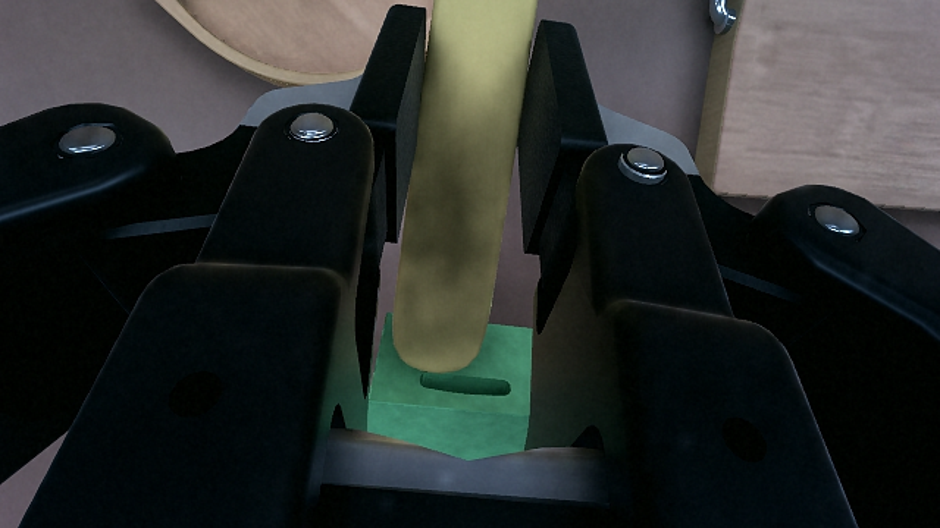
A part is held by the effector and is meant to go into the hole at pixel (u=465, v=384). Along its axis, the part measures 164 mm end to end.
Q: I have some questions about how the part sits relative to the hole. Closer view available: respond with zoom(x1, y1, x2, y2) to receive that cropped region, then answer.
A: zoom(240, 20, 680, 460)
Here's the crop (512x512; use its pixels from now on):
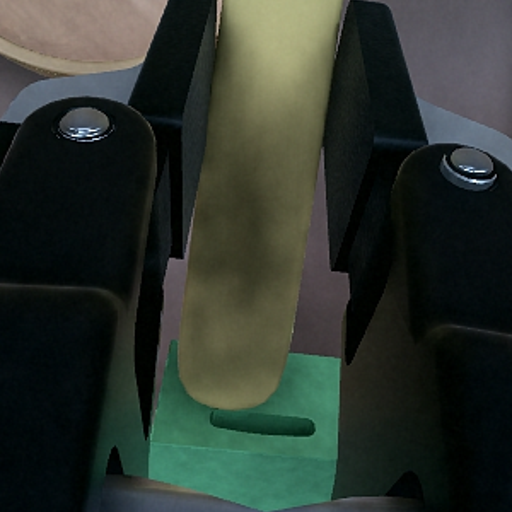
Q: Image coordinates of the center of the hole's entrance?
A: (262, 424)
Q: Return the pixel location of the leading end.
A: (225, 406)
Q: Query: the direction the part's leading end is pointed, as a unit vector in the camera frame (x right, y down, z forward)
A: [-0.15, 0.81, 0.57]
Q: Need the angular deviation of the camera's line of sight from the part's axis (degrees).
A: 42°
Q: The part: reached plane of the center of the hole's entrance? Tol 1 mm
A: Yes
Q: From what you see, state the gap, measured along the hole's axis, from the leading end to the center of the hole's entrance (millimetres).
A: 0.9 mm
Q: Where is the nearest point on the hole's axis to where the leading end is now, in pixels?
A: (263, 421)
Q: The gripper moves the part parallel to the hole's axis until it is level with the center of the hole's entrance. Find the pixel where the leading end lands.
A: (225, 408)
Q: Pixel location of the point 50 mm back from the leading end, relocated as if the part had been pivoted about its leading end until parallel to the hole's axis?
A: (251, 239)
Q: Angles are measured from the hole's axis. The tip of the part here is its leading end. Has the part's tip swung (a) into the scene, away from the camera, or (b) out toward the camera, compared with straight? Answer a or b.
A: b
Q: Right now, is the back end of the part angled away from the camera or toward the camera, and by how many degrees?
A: Away from the camera, 6 degrees
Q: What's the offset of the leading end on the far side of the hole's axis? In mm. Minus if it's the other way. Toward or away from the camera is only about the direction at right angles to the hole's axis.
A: 2.0
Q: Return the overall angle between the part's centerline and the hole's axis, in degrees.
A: 6°
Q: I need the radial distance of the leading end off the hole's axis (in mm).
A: 9.8 mm
